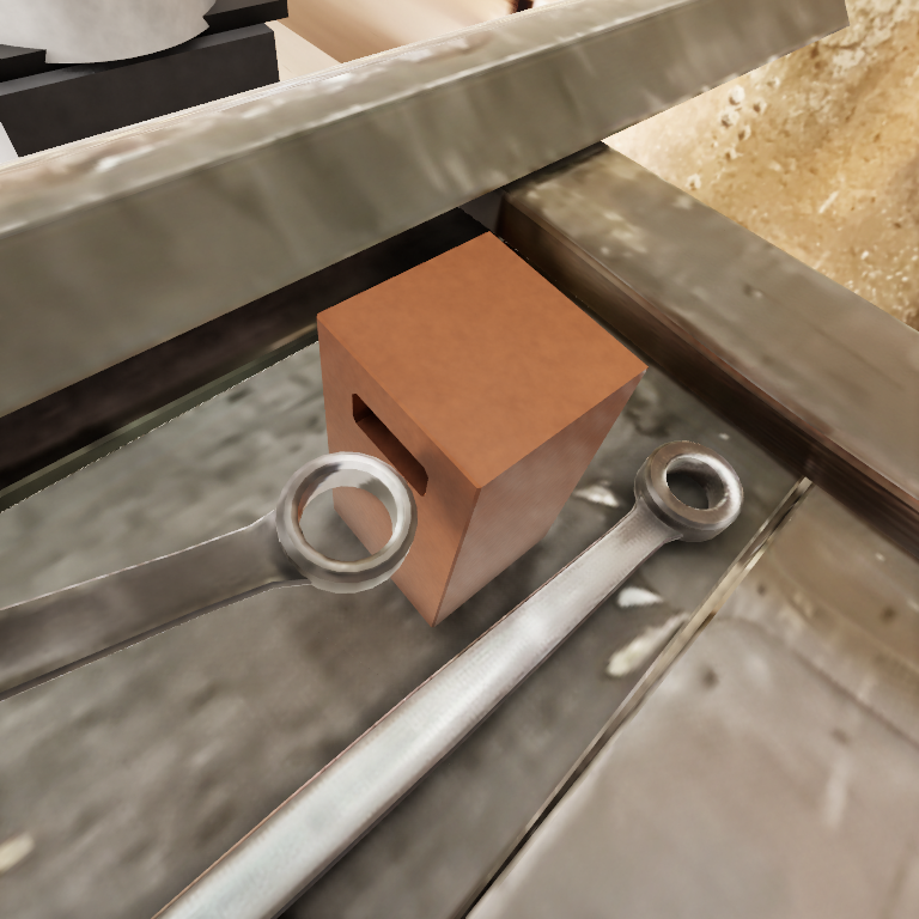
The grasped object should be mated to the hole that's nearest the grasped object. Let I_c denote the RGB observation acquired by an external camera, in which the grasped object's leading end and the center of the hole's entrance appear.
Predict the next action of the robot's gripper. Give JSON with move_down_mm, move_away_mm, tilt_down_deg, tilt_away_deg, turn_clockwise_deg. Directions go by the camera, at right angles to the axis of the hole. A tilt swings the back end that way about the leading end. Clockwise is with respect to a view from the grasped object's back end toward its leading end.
{"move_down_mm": -10.2, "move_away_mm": 13.2, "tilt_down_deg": 13, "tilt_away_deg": -4, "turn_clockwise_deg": -7}

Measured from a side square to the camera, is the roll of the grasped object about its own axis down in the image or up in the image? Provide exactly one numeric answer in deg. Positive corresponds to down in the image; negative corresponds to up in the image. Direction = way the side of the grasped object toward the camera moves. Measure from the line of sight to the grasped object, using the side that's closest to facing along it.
-18

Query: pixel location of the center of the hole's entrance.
(388, 444)

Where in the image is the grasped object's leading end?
(409, 498)

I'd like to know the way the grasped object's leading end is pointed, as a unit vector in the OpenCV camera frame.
[0.88, -0.32, 0.36]

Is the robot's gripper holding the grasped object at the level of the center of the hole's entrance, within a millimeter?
no

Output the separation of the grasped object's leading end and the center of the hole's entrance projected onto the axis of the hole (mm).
7.1

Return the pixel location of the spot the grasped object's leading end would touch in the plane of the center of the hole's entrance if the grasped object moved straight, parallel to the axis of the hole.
(440, 476)

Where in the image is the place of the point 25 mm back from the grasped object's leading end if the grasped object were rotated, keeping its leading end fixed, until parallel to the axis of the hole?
(281, 585)
